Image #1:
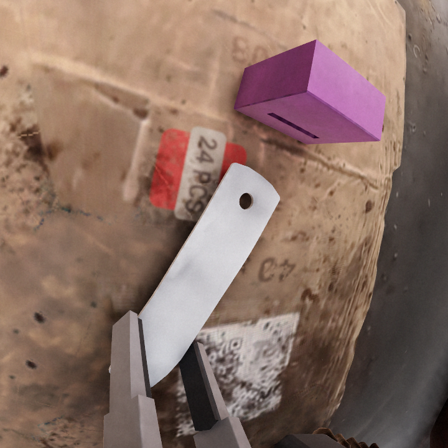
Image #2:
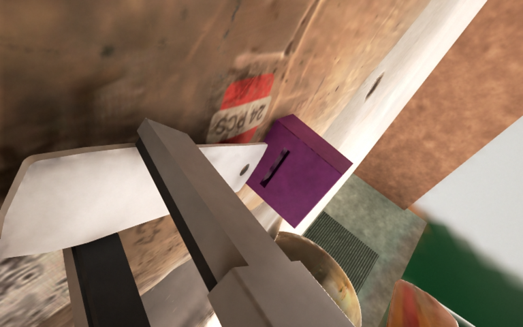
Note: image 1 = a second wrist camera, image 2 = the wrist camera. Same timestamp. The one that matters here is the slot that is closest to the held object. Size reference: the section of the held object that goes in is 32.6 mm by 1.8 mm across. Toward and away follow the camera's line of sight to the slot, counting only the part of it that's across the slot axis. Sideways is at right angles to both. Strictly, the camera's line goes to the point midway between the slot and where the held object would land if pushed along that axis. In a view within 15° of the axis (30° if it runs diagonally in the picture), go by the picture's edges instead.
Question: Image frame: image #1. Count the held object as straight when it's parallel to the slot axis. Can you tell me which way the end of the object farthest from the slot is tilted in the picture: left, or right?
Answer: Left
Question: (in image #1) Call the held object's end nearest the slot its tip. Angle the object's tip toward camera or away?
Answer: toward
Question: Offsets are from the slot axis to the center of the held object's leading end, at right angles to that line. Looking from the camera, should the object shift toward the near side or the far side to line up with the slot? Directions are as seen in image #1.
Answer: Far side
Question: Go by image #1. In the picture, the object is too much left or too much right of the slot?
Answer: Too much left
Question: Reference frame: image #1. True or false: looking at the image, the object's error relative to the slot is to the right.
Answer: False
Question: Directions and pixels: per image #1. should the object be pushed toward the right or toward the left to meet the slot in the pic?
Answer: toward the right
